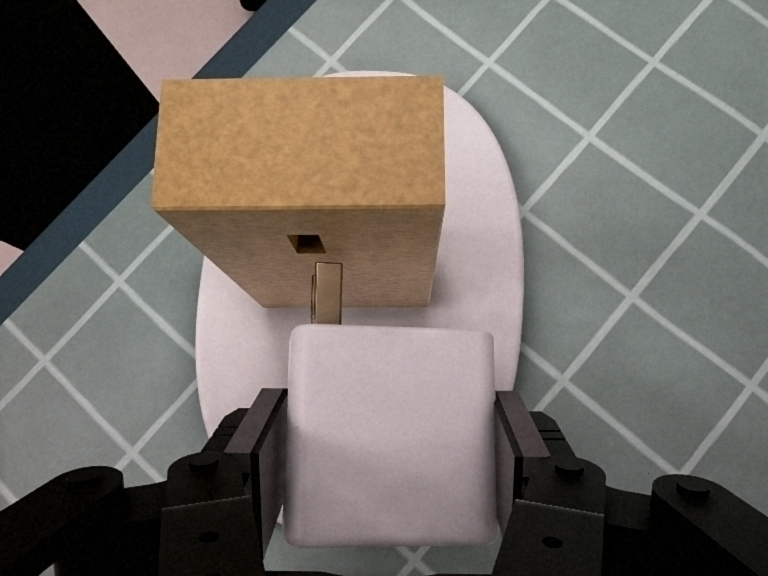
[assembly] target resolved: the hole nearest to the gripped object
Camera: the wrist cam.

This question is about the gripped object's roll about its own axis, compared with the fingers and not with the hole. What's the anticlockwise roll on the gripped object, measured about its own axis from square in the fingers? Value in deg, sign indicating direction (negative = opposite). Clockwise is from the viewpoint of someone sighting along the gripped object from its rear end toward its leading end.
-10.9
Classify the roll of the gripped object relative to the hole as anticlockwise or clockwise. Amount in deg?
clockwise, 11.5°
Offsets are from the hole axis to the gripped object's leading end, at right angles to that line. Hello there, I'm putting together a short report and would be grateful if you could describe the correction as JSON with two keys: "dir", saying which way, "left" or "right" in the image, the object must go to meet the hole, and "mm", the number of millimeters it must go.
{"dir": "left", "mm": 4.6}
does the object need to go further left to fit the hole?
yes
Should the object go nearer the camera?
Yes
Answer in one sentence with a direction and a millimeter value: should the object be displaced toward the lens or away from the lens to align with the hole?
It should be displaced 8.5 mm toward the lens.
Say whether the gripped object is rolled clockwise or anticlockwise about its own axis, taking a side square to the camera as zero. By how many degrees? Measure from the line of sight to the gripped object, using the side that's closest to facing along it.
clockwise, 4.3°
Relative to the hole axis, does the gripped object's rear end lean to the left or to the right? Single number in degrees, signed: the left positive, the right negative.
0.2
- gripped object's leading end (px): x=326, y=269
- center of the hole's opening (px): x=307, y=244
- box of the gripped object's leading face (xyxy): [311, 261, 343, 276]
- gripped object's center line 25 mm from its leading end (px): x=323, y=374
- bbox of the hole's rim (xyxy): [286, 234, 326, 253]
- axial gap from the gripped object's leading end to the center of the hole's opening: 3.5 mm
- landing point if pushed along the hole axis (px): x=327, y=255
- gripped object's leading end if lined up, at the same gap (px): x=307, y=259
